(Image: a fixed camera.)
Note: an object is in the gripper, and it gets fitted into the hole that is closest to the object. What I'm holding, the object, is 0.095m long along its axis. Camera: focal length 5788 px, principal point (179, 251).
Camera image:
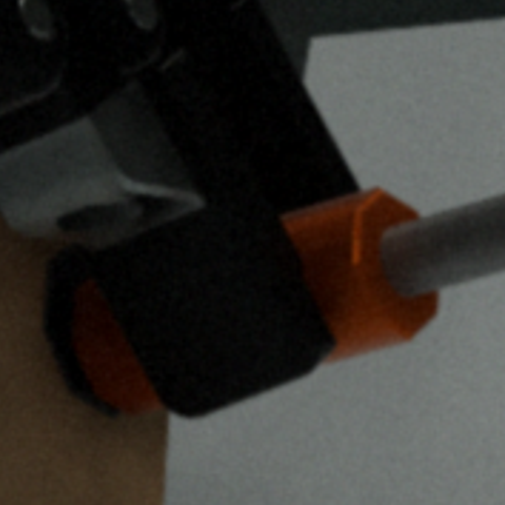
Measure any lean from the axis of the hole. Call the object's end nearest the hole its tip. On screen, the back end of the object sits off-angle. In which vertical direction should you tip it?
Down
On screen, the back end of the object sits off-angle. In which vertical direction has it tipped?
Up
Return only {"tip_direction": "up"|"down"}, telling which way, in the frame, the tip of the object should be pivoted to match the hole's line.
{"tip_direction": "up"}
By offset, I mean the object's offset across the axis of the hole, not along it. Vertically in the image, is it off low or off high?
Low
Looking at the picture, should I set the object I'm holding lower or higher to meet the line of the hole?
higher
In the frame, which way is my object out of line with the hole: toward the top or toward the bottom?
bottom
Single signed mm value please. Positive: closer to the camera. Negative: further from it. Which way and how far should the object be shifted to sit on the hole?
-1
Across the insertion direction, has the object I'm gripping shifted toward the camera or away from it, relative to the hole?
It has shifted toward the camera.
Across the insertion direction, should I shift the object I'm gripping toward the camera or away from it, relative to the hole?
I should shift it away from the camera.
